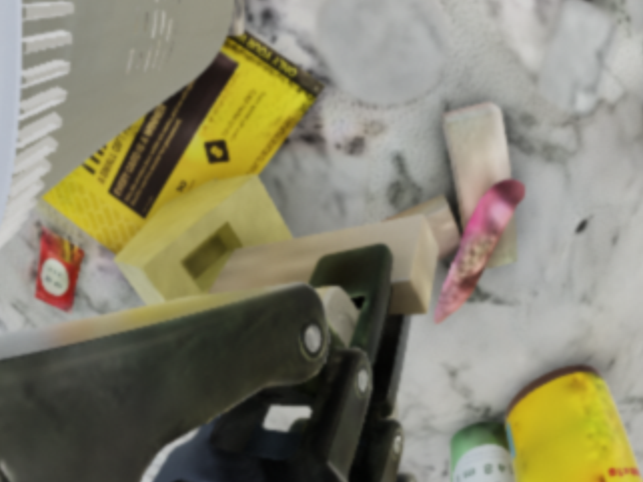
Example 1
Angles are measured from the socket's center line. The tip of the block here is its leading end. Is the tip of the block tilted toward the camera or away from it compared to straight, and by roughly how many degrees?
Toward the camera, 10.2°
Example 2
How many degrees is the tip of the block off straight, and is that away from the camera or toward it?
10.2°, toward the camera
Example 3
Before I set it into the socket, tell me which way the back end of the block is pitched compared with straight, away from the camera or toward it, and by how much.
Away from the camera by 10.2°
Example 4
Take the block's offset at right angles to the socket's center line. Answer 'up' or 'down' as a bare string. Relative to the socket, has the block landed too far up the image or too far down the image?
down
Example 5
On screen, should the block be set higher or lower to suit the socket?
higher
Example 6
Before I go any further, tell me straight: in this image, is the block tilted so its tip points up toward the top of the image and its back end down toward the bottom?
No
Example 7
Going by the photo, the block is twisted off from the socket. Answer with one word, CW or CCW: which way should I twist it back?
CW
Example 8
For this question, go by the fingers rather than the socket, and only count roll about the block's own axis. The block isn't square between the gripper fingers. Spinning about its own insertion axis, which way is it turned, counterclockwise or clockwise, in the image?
counterclockwise
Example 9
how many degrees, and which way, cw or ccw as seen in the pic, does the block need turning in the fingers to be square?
7.2° cw
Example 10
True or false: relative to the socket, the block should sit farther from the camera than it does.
False
